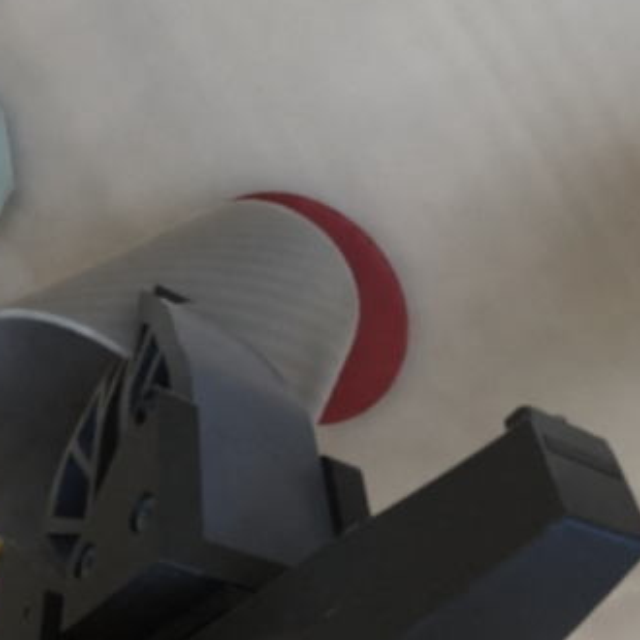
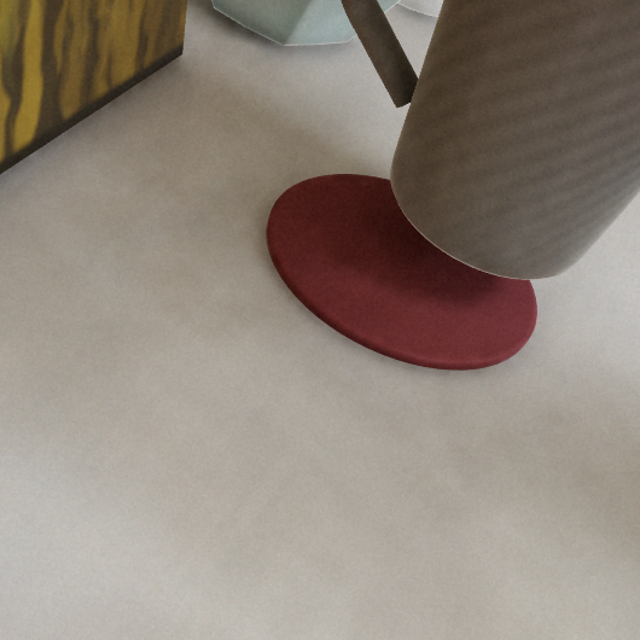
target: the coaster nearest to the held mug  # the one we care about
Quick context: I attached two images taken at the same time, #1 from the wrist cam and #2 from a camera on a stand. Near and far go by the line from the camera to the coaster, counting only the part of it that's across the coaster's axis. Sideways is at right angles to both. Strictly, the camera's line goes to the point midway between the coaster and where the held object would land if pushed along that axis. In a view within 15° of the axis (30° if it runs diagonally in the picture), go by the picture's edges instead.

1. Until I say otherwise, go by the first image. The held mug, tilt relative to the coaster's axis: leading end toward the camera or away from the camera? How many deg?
Away, 0.4°

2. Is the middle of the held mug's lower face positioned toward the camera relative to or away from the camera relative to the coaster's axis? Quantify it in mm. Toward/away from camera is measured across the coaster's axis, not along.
Toward, 16.4 mm

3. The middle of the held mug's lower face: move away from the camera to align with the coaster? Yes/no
Yes

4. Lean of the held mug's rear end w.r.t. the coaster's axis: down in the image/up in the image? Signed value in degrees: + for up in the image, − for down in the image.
-3.2

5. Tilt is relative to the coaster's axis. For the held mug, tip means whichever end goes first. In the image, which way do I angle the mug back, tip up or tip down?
Tip down

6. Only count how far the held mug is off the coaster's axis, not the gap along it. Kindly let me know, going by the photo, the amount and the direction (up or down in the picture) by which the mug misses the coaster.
Up, 10.2 mm

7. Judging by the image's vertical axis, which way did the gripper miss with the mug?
Up

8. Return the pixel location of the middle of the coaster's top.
(283, 316)

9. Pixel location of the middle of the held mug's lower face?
(265, 292)

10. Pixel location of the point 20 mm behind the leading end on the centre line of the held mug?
(237, 320)

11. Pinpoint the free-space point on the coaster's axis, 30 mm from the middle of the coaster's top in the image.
(242, 354)

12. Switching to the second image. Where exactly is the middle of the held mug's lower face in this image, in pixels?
(485, 210)

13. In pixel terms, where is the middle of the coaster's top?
(406, 261)

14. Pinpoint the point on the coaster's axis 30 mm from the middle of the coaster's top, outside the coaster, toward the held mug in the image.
(444, 182)

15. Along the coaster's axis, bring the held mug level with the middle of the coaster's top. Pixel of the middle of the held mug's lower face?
(457, 262)

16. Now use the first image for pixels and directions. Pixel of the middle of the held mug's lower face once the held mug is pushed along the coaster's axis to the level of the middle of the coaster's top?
(293, 268)

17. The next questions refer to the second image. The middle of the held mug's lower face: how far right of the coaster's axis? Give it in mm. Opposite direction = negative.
14.5

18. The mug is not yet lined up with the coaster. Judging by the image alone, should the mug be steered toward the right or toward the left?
Toward the left
